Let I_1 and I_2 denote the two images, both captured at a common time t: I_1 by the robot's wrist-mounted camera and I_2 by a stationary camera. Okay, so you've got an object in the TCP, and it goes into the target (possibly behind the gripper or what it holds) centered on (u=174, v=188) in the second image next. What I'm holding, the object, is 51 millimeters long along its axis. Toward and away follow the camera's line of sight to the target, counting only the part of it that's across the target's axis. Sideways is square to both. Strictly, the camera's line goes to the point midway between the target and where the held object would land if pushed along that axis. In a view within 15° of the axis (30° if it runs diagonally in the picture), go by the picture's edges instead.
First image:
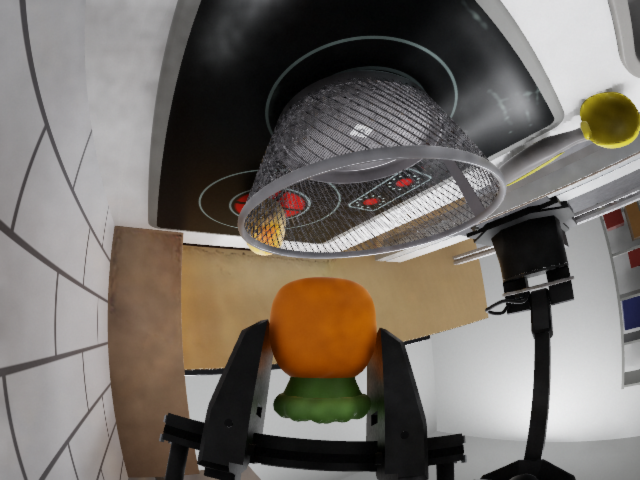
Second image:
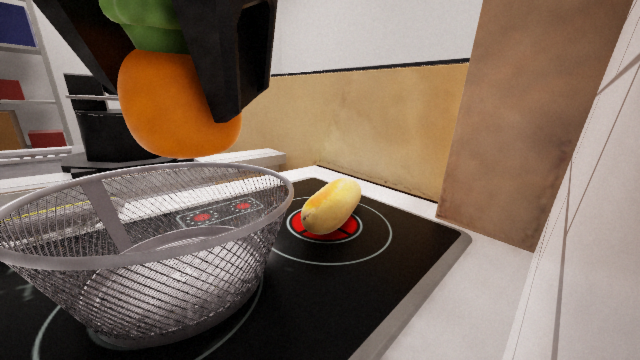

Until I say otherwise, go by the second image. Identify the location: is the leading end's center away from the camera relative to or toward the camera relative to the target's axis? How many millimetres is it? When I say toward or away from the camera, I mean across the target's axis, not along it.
26.9 mm toward

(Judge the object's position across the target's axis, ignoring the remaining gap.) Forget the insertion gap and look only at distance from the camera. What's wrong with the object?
Too close to the camera.

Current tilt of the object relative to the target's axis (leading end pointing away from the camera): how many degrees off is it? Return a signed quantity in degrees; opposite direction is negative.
+10

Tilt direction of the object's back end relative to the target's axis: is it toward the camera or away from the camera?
toward

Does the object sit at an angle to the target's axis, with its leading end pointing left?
no

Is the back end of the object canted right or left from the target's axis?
left
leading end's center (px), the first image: (323, 287)
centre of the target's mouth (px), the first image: (374, 227)
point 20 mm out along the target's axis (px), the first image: (380, 269)
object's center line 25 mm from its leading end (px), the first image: (322, 351)
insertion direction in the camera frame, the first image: [-0.08, -0.95, 0.29]
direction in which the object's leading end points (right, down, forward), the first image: [0.01, -0.90, 0.44]
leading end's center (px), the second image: (194, 145)
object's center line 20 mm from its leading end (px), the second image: (185, 95)
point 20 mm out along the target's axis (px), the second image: (168, 151)
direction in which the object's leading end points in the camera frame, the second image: [-0.09, 0.87, 0.48]
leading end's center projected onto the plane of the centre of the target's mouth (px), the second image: (201, 204)
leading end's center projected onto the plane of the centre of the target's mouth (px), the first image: (317, 222)
